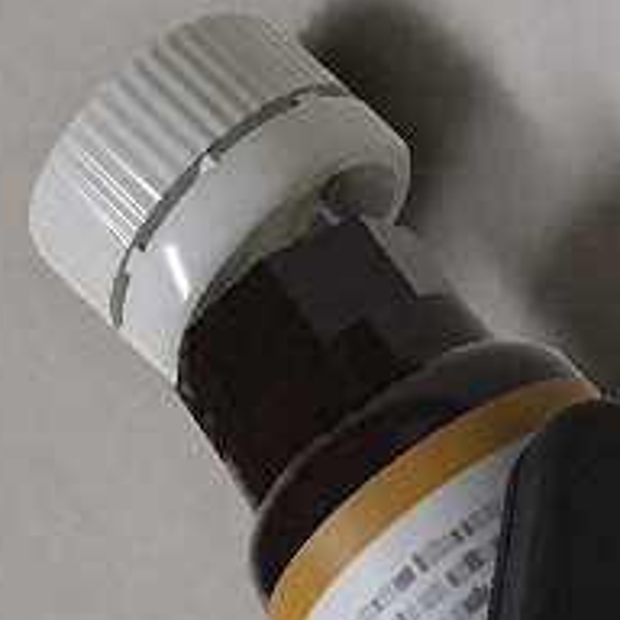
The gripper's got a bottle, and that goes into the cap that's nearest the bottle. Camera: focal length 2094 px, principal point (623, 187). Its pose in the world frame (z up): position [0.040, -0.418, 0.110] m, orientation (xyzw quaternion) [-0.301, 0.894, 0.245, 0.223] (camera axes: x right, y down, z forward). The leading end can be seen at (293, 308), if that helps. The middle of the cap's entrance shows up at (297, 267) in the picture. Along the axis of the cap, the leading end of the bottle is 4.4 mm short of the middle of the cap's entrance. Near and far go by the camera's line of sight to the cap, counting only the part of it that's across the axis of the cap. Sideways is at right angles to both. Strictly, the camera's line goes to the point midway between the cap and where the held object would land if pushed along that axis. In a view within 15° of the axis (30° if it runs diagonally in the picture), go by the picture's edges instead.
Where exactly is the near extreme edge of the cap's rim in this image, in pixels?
(260, 231)

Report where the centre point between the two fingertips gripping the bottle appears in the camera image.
(608, 612)

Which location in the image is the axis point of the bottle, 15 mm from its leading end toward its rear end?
(424, 488)

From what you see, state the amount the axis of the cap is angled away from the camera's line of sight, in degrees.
70

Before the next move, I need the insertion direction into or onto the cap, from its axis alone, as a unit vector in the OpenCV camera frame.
[-0.73, -0.63, 0.26]

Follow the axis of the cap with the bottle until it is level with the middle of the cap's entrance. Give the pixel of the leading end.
(246, 263)

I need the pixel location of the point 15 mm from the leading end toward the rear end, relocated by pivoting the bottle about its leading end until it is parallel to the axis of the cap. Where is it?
(459, 464)

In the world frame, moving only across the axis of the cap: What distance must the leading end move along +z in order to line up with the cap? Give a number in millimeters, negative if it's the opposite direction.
-6.7

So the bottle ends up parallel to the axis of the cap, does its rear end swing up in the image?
Yes

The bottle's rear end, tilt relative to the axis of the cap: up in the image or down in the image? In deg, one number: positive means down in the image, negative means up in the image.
+10

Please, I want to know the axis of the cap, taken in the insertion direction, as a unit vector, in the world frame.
[1.00, 0.02, 0.00]

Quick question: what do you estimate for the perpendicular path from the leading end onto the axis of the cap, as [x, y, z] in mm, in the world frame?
[-0.1, 3.6, -6.7]

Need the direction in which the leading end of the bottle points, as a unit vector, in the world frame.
[0.98, -0.04, -0.18]

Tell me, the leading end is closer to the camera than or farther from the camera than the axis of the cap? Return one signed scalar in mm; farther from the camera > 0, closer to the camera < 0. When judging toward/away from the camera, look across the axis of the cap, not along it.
-7.3

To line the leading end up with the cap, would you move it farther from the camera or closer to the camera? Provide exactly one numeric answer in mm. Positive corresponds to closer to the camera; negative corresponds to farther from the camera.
-7.3

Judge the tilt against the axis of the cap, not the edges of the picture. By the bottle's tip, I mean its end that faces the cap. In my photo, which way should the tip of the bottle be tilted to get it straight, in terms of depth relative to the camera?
Toward the camera

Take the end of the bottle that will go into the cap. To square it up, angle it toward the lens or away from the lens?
Toward the lens
